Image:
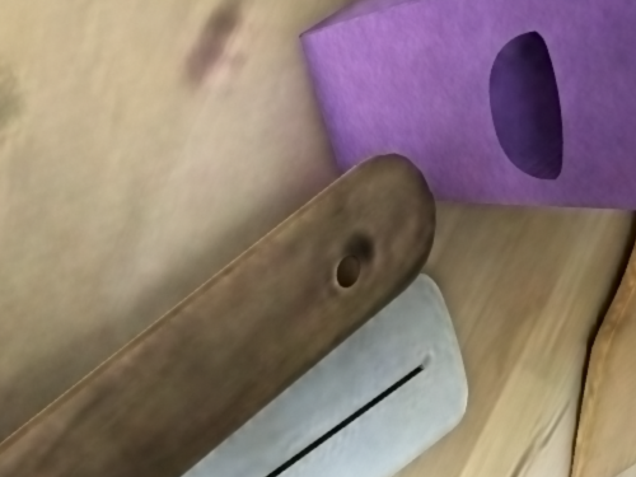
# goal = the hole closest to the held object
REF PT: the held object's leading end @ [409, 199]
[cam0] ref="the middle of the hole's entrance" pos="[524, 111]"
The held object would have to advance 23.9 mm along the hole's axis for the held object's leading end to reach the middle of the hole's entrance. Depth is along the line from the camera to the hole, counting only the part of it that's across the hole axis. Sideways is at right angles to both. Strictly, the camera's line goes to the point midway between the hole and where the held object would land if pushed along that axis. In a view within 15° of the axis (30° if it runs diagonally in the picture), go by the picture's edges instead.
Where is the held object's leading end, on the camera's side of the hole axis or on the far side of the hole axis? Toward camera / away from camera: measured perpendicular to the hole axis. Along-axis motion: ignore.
far side
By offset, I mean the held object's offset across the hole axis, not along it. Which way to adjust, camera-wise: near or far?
Near.
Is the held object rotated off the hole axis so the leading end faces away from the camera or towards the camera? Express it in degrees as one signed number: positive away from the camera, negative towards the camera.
1
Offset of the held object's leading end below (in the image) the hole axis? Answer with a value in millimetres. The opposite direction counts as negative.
0.0
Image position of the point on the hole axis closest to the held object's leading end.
[441, 175]
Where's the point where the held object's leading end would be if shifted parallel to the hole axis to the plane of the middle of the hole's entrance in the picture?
[487, 139]
